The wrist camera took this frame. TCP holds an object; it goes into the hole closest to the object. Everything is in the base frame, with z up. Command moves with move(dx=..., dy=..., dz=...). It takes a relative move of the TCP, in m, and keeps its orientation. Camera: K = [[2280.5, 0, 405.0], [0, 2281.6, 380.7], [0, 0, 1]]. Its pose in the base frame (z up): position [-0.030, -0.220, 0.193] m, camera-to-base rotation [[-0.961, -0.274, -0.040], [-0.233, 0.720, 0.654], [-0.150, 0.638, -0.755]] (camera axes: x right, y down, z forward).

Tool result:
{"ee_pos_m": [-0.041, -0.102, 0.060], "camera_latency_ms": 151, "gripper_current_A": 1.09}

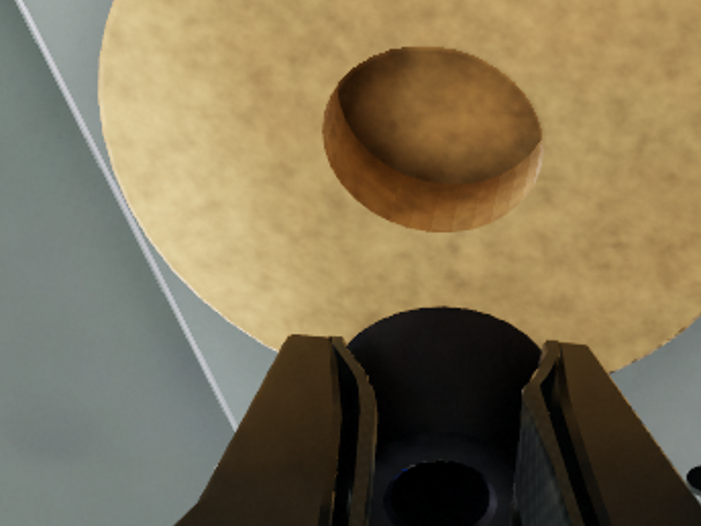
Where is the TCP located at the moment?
[-0.041, -0.102, 0.060]
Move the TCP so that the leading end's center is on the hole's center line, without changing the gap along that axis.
move(dx=0.006, dy=-0.004, dz=0.000)
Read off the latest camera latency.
151 ms
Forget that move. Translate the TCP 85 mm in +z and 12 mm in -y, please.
move(dx=0.000, dy=-0.012, dz=0.085)
